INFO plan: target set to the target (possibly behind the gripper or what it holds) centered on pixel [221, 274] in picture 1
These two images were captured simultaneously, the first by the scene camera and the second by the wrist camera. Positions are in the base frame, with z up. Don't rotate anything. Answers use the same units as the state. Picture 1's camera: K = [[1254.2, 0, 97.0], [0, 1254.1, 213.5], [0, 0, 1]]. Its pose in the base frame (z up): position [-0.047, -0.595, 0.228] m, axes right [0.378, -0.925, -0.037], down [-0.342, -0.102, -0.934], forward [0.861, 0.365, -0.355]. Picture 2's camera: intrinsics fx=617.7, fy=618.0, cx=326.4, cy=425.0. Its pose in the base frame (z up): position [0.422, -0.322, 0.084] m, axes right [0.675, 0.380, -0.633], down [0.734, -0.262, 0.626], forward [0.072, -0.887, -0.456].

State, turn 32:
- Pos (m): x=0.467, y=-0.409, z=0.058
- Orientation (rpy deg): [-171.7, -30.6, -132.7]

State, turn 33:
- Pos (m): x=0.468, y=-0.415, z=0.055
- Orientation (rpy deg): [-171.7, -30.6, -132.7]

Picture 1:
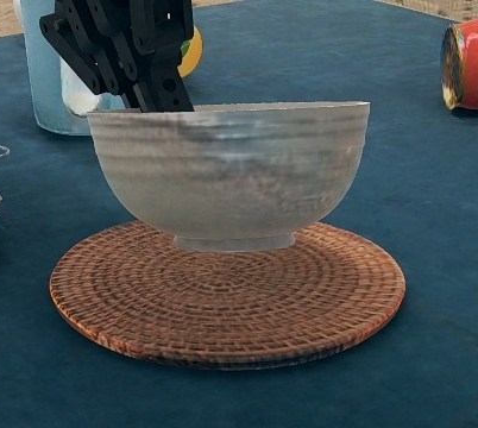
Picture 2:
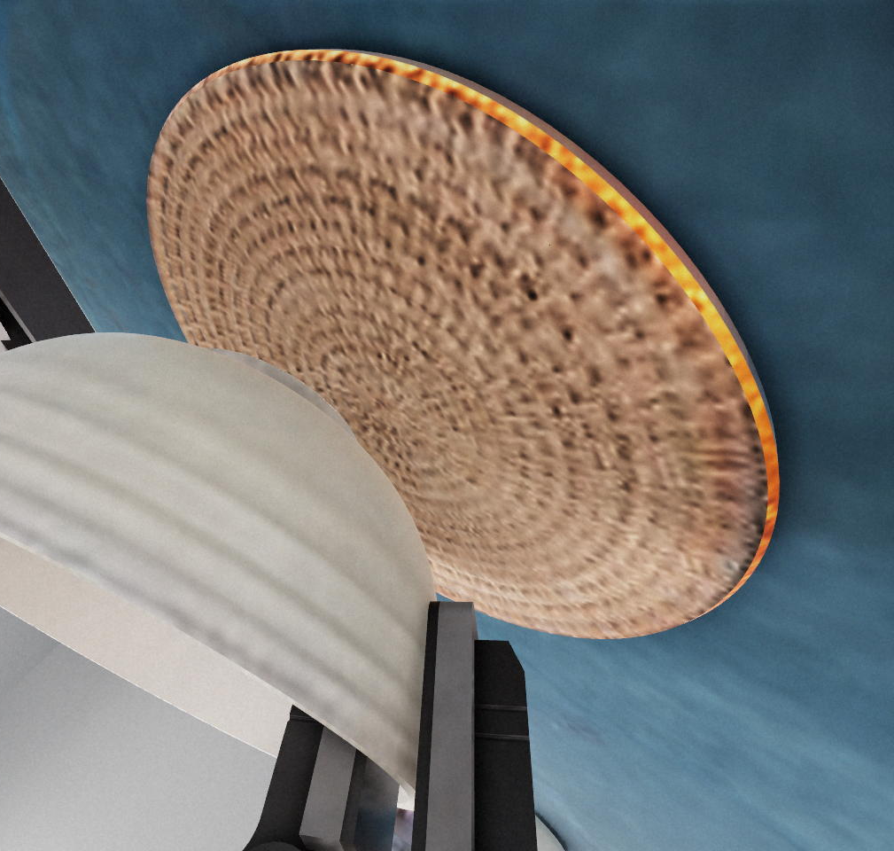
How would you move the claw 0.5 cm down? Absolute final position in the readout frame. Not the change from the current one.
x=0.468, y=-0.415, z=0.050
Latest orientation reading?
[-171.7, -30.6, -132.7]
